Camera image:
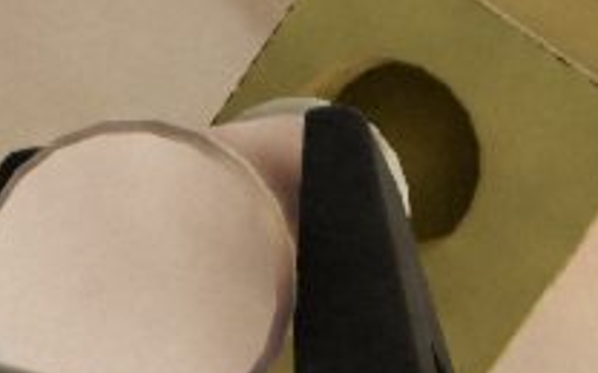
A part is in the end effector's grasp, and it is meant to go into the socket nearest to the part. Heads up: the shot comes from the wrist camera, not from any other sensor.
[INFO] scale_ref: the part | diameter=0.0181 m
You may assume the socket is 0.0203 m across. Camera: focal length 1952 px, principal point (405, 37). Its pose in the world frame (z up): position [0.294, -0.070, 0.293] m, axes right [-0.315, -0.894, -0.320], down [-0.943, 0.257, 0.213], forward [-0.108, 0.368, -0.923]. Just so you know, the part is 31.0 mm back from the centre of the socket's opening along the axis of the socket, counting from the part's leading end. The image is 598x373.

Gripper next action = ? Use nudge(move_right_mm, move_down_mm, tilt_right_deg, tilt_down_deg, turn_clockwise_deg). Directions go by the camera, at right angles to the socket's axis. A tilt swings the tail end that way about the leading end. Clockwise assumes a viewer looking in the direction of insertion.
nudge(2.0, -2.5, 0, -1, 0)

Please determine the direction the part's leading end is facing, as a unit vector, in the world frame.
[-0.15, 0.25, -0.96]

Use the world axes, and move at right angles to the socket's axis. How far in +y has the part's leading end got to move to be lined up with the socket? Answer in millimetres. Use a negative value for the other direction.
-2.5

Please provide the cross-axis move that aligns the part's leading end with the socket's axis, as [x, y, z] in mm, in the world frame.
[1.8, -2.5, -1.0]
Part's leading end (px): (300, 207)
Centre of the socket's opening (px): (376, 161)
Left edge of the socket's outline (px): (272, 160)
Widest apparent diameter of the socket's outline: 209 px
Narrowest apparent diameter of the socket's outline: 204 px
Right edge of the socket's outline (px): (480, 162)
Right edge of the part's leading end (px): (411, 208)
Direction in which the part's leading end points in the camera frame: [0.13, 0.01, 0.99]
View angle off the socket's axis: 8°
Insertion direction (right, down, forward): [0.12, 0.02, 0.99]
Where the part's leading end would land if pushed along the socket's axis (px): (356, 187)
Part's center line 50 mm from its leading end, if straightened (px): (146, 264)
